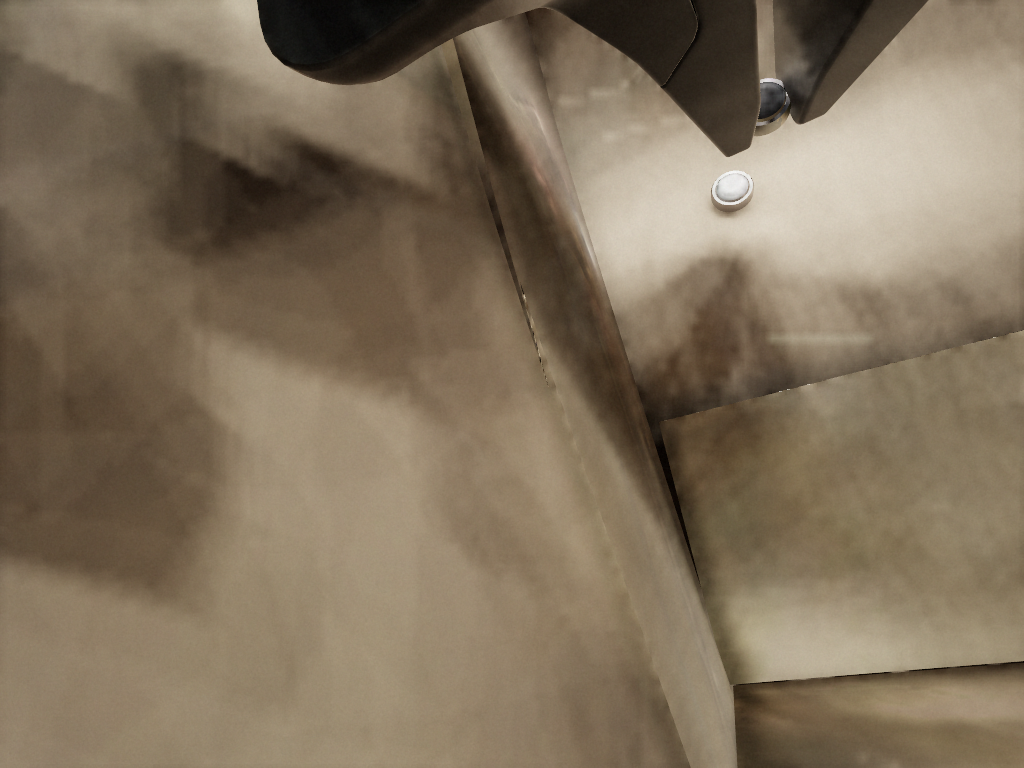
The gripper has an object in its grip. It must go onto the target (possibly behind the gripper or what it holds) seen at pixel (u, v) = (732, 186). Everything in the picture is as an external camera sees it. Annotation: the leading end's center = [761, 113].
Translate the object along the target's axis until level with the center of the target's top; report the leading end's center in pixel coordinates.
[753, 186]
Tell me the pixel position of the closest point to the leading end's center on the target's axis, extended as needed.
[734, 113]
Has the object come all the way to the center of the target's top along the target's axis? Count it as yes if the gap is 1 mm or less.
no
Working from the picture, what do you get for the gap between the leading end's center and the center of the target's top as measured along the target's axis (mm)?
23.4
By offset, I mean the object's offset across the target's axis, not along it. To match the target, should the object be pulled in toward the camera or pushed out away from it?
Pushed out
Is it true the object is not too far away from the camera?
Yes
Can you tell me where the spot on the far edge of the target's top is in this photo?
[733, 168]
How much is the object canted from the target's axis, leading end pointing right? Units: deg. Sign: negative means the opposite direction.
0
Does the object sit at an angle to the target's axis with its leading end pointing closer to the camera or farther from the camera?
farther
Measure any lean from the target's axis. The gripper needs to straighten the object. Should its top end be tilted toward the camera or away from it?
away
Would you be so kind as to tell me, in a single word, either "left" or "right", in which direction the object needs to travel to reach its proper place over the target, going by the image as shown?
left
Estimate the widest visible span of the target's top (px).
44
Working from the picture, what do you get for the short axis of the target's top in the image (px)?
34
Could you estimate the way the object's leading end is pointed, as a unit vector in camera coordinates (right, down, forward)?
[0.40, 0.10, 0.91]
